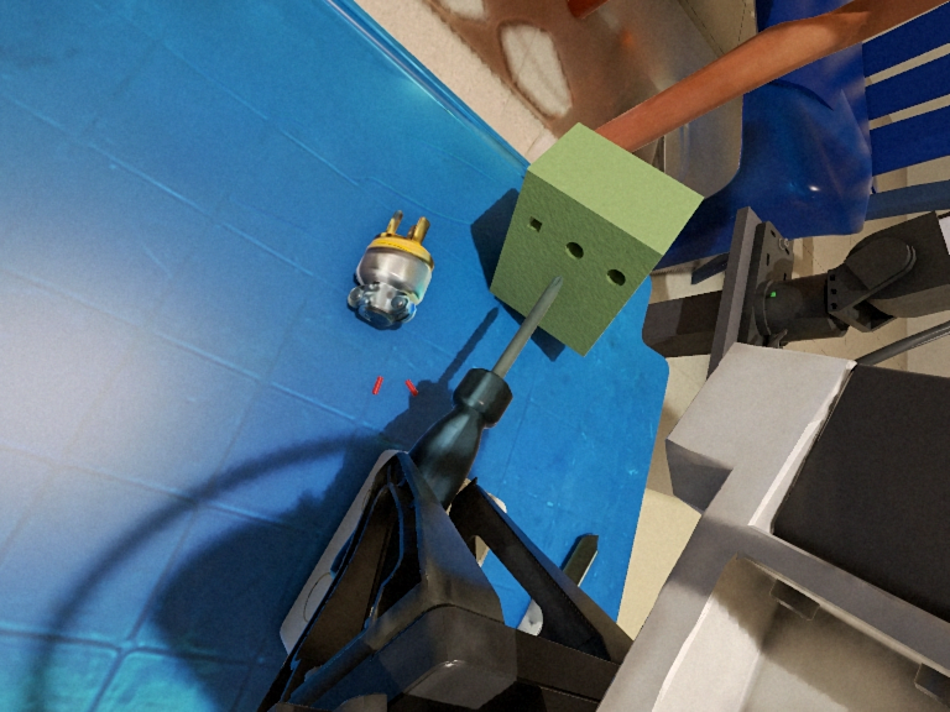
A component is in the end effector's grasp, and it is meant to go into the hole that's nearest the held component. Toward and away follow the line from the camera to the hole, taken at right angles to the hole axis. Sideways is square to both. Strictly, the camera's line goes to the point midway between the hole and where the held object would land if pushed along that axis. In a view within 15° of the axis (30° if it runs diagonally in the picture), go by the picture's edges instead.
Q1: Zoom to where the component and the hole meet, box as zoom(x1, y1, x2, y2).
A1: zoom(510, 200, 640, 330)
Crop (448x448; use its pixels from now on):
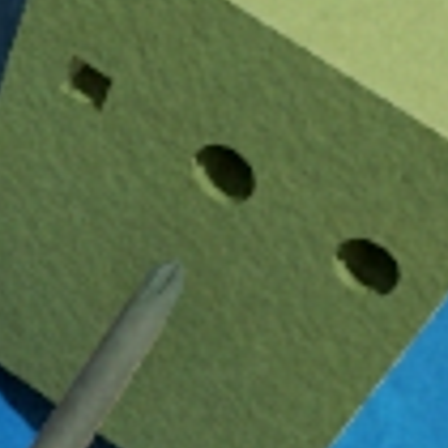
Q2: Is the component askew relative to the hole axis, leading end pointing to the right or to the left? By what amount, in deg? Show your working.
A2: Leading end at [178, 262]
30 mm back along its center line: [83, 409]
If it were straight, that would be at [64, 396]
The difference has a component of 22.6 px to the right
At about 7.64 px/mm, that's 22.6 / 7.64 = 3.0 mm
Its tail end leans asin(3.0 / 30) = 6° that way, so its leading end points to the left
Answer: Left, 6 degrees
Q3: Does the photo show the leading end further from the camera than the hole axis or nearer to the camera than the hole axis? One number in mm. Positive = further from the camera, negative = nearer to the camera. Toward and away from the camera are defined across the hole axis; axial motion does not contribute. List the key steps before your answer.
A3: Leading end at [178, 262], hole at [223, 174]
Gap along the axis ≈ 16.4 mm
Pushed straight in, it lands at [235, 196]
Its miss has a component of 8.8 px further from the camera
Scale that way ≈ 5.12 px/mm
Offset = 8.8 / 5.12 = 1.7 mm
Answer: 1.7
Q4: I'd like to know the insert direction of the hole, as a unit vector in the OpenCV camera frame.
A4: [0.59, -0.66, 0.46]
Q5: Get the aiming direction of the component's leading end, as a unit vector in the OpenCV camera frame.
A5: [0.50, -0.72, 0.48]
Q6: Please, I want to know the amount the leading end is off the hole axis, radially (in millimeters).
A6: 3.7 mm
